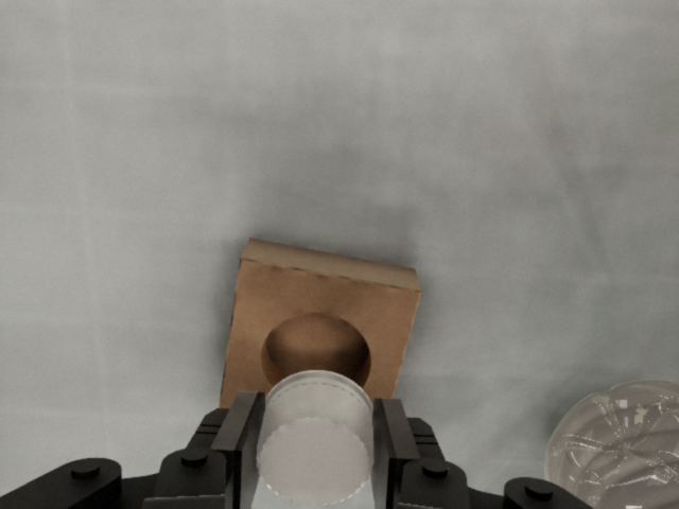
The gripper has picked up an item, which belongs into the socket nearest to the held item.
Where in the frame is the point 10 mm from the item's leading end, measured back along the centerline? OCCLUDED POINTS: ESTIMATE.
[316, 442]

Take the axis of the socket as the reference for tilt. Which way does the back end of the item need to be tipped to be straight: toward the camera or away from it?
The back end needs to be tipped away from the camera.

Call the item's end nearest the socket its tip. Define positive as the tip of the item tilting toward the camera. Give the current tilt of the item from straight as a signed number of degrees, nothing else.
-3.5

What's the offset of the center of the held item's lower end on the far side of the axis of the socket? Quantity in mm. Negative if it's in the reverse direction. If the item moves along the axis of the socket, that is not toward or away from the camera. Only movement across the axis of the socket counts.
4

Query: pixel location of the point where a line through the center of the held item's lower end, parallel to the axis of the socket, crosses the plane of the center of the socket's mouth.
[321, 373]

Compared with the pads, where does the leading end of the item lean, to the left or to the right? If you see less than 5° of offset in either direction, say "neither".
neither

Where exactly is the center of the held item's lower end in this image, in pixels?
[318, 420]

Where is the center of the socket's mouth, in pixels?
[316, 361]

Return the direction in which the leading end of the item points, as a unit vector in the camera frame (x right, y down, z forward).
[0.01, -0.30, 0.96]
